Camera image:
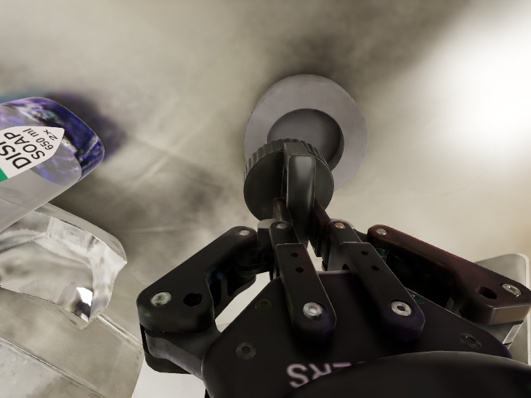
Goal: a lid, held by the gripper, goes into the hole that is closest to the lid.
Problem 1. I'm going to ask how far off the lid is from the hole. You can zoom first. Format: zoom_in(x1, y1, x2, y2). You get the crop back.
zoom_in(190, 50, 410, 270)
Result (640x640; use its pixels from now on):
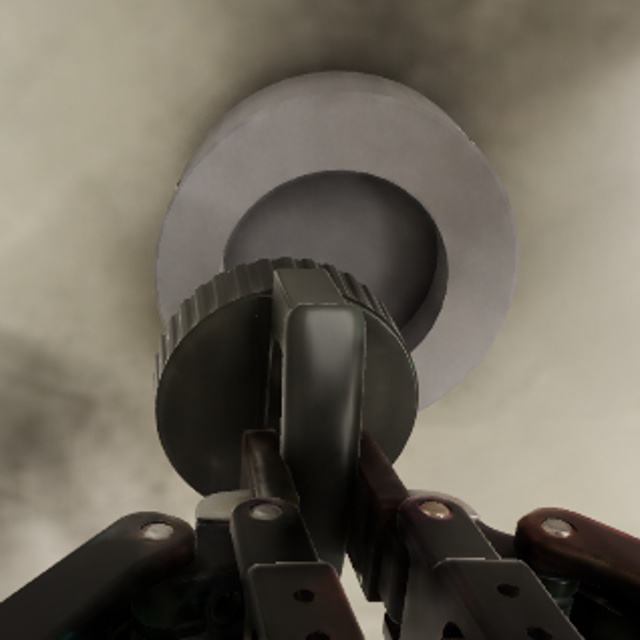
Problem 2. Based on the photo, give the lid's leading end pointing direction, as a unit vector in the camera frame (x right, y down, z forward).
[-0.06, -0.51, 0.86]
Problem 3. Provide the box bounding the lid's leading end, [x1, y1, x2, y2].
[154, 256, 399, 478]
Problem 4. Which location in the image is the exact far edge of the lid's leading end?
x=285, y=478
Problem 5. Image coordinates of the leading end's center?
x=277, y=376
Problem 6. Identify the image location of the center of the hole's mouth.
x=331, y=286
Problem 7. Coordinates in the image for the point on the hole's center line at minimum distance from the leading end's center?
x=338, y=338
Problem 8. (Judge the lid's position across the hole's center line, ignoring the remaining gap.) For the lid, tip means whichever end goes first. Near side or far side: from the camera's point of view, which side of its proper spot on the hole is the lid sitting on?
Far side
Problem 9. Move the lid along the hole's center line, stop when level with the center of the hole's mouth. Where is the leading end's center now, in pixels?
x=278, y=320
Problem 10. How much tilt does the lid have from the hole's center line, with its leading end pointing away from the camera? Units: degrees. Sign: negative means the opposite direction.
1
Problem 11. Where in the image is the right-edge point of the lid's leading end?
x=400, y=361
